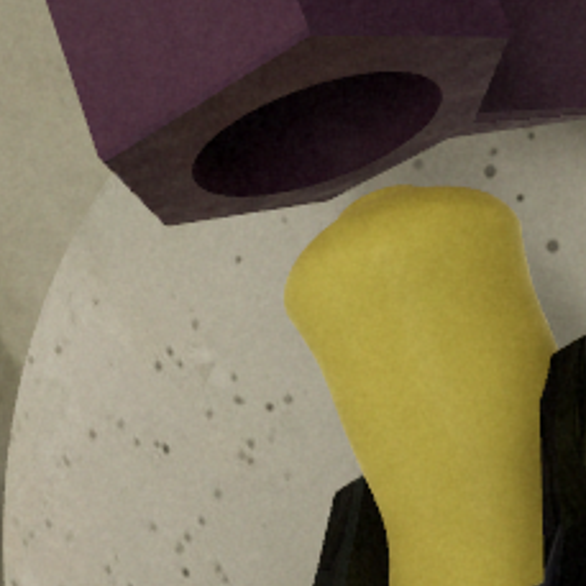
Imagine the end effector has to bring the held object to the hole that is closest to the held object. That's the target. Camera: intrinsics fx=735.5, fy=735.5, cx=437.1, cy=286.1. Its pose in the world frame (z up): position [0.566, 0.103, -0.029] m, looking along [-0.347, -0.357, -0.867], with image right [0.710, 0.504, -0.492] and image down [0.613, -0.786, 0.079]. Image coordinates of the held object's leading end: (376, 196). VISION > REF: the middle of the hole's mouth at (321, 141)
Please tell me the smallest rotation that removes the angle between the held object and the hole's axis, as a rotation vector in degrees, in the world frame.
[0, 0, 0]

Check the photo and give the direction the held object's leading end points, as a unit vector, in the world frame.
[-0.87, 0.50, 0.00]

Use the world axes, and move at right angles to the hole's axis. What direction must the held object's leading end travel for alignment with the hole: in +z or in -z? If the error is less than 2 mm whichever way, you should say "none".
+z

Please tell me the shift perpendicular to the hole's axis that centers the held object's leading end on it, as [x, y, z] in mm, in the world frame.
[-1.7, -2.9, 2.6]

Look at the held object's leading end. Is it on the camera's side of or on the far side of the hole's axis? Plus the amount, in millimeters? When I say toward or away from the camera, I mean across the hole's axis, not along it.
Far side, 0.4 mm

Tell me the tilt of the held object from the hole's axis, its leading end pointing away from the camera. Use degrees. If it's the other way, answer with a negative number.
0
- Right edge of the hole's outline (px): (441, 97)
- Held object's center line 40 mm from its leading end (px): (487, 480)
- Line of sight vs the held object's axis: 75 degrees
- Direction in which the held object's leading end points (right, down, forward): [-0.37, -0.92, 0.12]

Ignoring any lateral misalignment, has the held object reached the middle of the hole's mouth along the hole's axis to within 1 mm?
No
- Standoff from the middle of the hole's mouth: 9.8 mm
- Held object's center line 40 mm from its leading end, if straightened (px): (485, 481)
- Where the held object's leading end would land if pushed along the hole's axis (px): (351, 131)
